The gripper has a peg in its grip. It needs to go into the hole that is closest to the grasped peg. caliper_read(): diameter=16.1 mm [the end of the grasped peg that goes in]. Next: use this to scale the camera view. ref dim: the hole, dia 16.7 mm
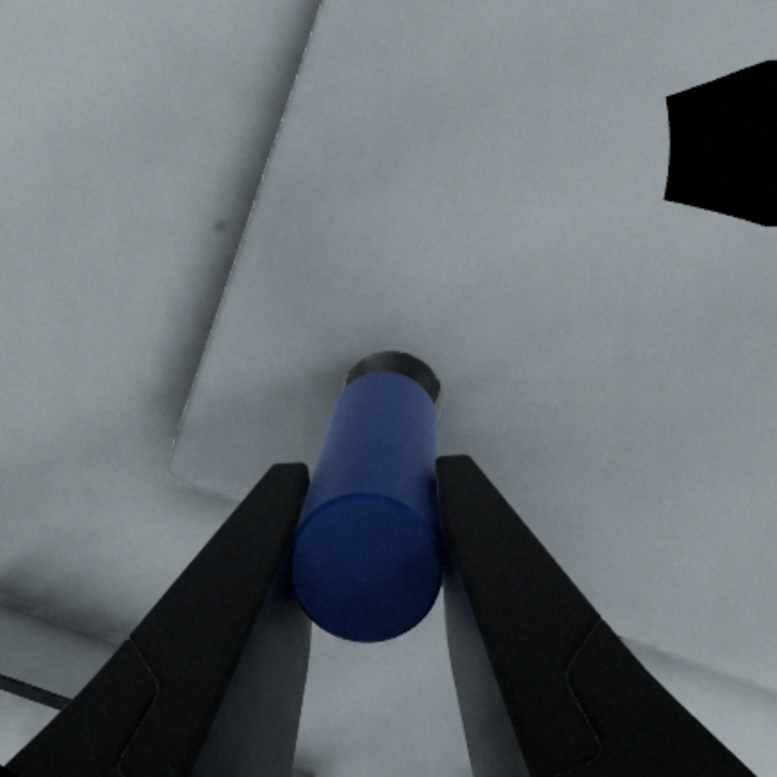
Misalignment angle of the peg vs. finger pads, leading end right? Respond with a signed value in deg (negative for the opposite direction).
+1
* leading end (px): (384, 422)
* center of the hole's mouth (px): (391, 402)
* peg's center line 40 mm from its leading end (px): (373, 530)
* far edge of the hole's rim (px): (388, 452)
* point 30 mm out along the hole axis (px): (388, 465)
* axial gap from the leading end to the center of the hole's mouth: 12.5 mm
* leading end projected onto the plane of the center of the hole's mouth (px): (386, 399)
